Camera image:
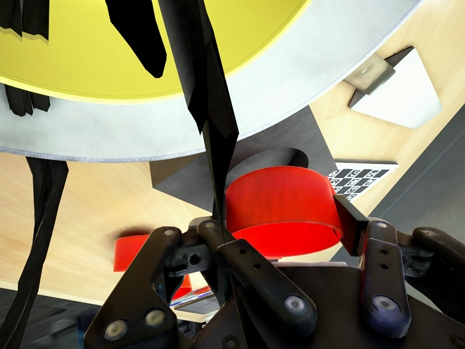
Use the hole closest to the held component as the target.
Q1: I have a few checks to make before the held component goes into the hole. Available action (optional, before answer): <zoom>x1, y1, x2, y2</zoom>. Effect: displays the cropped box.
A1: <zoom>150, 40, 370, 260</zoom>
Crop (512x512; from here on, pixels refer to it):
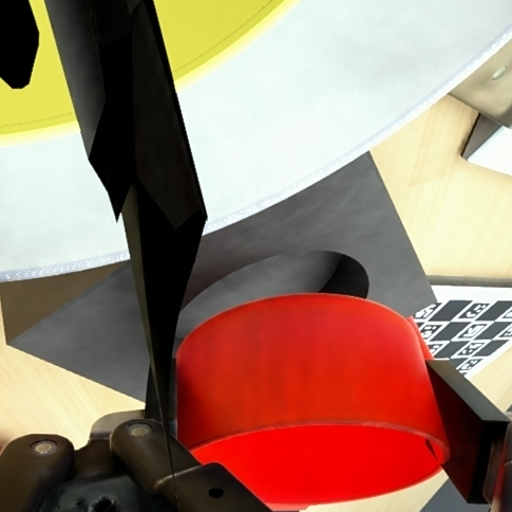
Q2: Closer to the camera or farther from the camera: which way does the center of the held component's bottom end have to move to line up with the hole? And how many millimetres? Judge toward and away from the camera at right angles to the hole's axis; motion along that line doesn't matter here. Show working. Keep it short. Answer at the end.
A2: Leading end at (292, 354), hole at (267, 326)
Gap along the axis ≈ 24.8 mm
Pushed straight in, it lands at (263, 291)
Its miss has a component of 33.1 px closer to the camera
Scale that way ≈ 1.52 px/mm
Offset = 33.1 / 1.52 = 21.8 mm
Final answer: 21.8 mm farther
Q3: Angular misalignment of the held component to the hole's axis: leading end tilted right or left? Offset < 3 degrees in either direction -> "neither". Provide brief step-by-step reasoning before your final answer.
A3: Leading end at (292, 354)
30 mm back along its center line: (303, 452)
If it were straight, that would be at (335, 445)
The difference has a component of 31.4 px left
At about 3.71 px/mm, that's 31.4 / 3.71 = 8.5 mm
Its tail end leans asin(8.5 / 30) = 16° that way, so its leading end points right
Final answer: Right
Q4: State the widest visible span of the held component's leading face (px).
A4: 237
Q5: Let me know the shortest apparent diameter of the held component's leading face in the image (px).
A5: 109
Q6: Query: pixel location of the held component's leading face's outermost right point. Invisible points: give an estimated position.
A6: (413, 334)
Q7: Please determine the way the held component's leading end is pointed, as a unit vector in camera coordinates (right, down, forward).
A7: [-0.01, -0.85, 0.53]
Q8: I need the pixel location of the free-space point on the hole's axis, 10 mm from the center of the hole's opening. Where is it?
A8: (277, 349)
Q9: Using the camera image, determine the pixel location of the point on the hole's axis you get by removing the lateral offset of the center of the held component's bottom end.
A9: (294, 385)
